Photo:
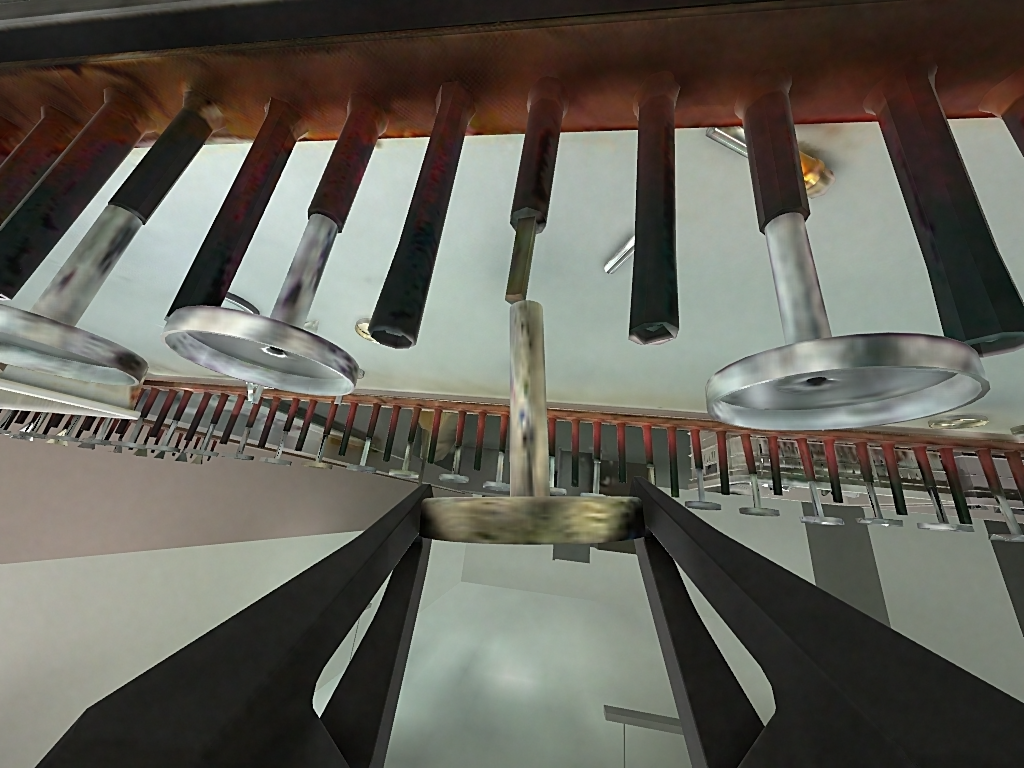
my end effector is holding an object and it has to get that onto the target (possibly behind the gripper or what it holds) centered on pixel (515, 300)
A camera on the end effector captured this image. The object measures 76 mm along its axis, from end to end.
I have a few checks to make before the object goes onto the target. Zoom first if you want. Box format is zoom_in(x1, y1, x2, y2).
zoom_in(440, 230, 590, 380)
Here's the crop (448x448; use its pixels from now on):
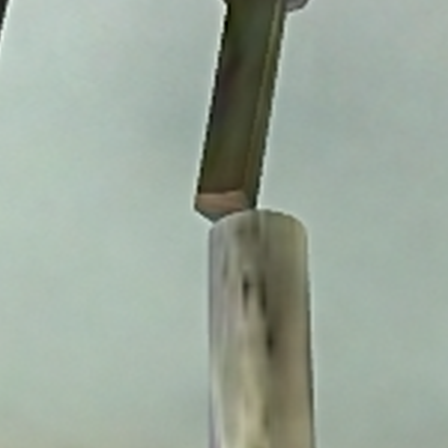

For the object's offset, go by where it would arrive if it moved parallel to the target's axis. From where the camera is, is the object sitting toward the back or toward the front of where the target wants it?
front

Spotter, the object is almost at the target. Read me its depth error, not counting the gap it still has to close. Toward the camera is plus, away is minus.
+5.3 mm

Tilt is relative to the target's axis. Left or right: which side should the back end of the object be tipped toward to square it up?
Left

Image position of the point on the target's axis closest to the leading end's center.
[219, 256]

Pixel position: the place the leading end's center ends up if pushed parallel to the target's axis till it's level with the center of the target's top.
[262, 191]

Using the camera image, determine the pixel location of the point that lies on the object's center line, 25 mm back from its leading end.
[261, 424]

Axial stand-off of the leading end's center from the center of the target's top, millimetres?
6.7 mm

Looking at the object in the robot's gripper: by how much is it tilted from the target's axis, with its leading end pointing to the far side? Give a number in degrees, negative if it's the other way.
-1

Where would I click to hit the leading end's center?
[257, 237]

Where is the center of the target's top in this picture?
[225, 211]

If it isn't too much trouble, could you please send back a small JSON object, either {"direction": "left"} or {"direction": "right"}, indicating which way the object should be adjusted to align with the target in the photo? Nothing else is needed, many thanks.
{"direction": "left"}

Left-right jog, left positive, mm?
4.5 mm

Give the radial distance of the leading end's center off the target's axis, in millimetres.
7.0 mm
